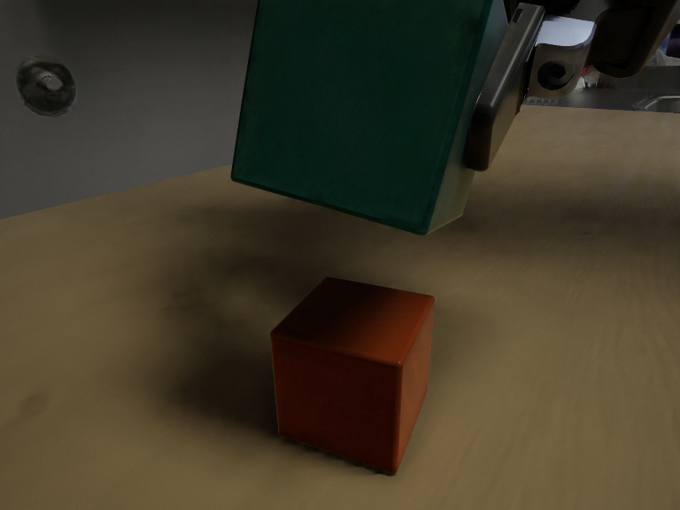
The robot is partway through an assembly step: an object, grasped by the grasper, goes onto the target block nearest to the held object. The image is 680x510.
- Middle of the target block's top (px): (357, 311)
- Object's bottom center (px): (357, 201)
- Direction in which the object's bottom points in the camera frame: [-0.21, 0.94, 0.25]
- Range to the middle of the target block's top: 14.2 cm
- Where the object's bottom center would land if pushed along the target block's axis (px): (357, 311)
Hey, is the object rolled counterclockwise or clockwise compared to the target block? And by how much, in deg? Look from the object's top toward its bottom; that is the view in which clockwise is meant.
Clockwise, 1°
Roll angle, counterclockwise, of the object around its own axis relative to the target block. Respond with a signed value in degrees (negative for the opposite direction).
-1
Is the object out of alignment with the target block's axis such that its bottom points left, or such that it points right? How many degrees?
Left, 13°
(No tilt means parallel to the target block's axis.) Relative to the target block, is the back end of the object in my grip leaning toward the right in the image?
Yes
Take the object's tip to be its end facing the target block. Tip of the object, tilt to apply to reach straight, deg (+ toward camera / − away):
-9°
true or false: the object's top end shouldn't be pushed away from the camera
true
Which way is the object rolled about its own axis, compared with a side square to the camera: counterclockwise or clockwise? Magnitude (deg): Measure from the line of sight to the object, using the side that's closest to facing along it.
Clockwise, 20°
